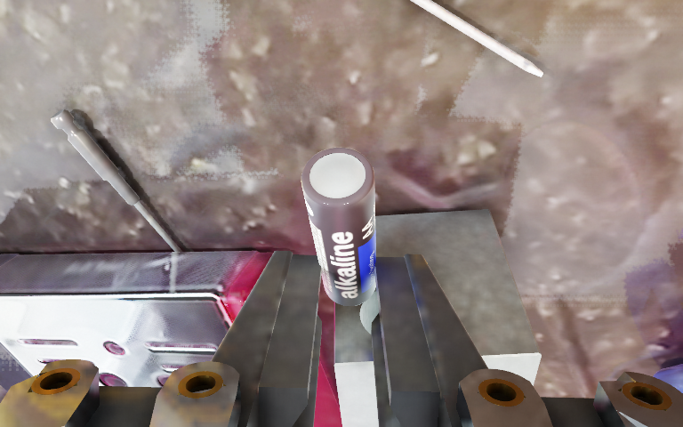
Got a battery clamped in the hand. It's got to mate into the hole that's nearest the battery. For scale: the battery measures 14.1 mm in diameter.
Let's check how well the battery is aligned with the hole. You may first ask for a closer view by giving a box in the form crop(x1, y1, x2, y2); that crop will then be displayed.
crop(170, 47, 550, 427)
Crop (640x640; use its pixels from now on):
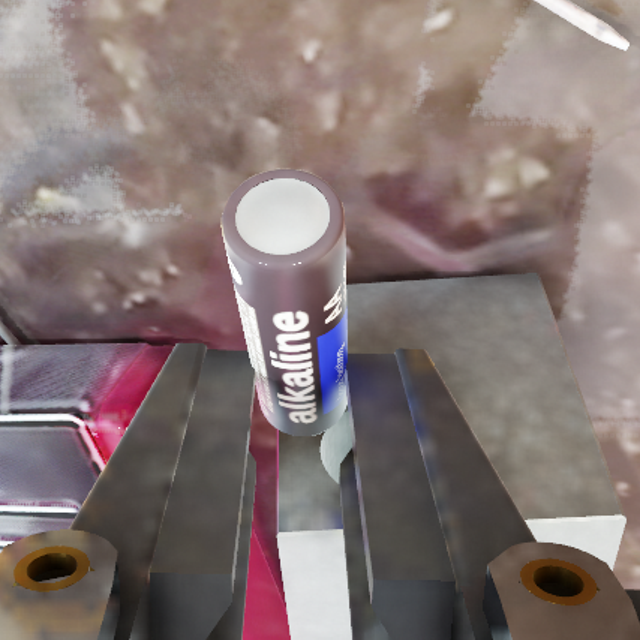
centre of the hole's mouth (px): [380, 448]
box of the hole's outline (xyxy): [320, 403, 441, 497]
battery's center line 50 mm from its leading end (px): [282, 215]
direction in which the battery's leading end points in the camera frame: [0.06, 0.53, 0.84]
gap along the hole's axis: 9.1 mm
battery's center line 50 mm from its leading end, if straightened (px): [279, 125]
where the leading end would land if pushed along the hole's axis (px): [307, 437]

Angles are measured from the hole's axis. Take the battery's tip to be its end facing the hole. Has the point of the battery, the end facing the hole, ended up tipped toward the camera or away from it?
Away from it

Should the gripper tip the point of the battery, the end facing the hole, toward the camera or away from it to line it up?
Toward the camera

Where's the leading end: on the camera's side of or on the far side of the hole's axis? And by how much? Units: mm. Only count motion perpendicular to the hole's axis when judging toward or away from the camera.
far side, 2.8 mm

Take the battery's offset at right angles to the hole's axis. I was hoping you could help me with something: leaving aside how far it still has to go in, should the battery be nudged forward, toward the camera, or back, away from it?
forward

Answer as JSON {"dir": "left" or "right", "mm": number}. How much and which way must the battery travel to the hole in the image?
{"dir": "right", "mm": 11.8}

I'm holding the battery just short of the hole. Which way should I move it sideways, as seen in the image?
Right.
